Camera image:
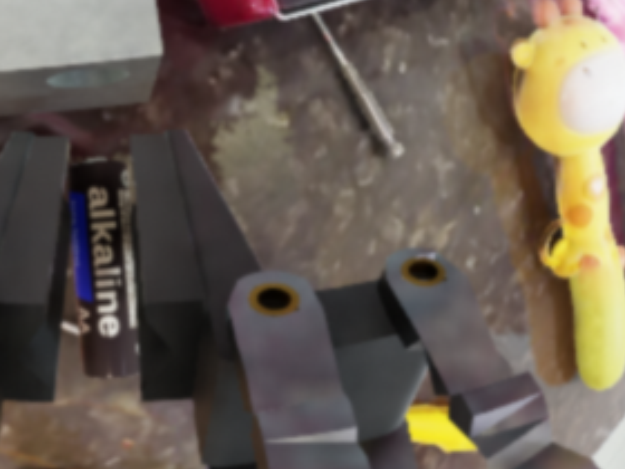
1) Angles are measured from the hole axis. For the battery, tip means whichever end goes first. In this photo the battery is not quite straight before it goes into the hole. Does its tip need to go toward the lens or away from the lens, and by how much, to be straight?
Toward the lens, 5°
